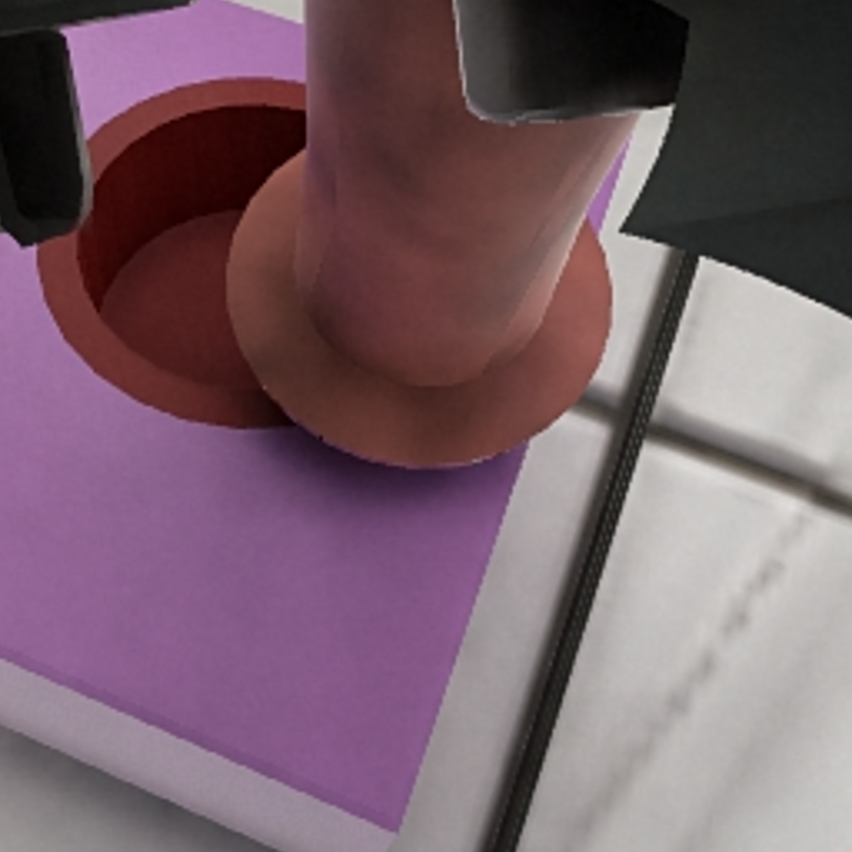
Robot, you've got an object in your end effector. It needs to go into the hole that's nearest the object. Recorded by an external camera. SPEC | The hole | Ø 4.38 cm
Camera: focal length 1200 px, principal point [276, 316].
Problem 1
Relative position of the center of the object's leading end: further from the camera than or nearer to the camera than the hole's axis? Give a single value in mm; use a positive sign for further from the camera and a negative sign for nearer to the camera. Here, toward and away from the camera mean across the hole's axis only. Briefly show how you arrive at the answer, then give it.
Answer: Bottom at [415, 293], hole at [253, 236]
Gap along the axis ≈ 8.2 mm
Pushed straight in, it lands at [407, 330]
Its miss has a component of 75.7 px nearer to the camera
Scale that way ≈ 6.78 px/mm
Offset = 75.7 / 6.78 = 11.2 mm
Final answer: -11.2
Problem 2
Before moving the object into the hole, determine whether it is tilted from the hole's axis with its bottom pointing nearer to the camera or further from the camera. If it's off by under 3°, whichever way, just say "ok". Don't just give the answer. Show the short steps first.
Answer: If it were straight, the object would be seen about 34° from end-on
It's seen about 28° from end-on
Its back end leans 34 - 28 = 6° nearer to the camera, so its bottom points further from the camera
Final answer: further
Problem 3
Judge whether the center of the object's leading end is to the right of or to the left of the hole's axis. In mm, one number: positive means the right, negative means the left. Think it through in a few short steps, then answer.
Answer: Bottom at [415, 293], hole at [253, 236]
Gap along the axis ≈ 8.2 mm
Pushed straight in, it lands at [407, 330]
Its miss has a component of 164.0 px to the right
Scale that way ≈ 8.16 px/mm
Offset = 164.0 / 8.16 = 20.1 mm
Final answer: 20.1
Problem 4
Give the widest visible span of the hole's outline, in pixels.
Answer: 350
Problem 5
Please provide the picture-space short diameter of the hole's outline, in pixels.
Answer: 285
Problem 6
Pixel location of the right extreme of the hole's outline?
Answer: [428, 256]
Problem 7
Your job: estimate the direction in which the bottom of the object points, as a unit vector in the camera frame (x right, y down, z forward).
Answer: [-0.01, 0.44, 0.90]
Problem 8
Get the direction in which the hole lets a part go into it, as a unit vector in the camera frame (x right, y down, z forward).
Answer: [-0.03, 0.53, 0.85]
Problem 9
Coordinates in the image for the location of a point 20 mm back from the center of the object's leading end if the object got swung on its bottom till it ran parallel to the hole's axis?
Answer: [441, 184]
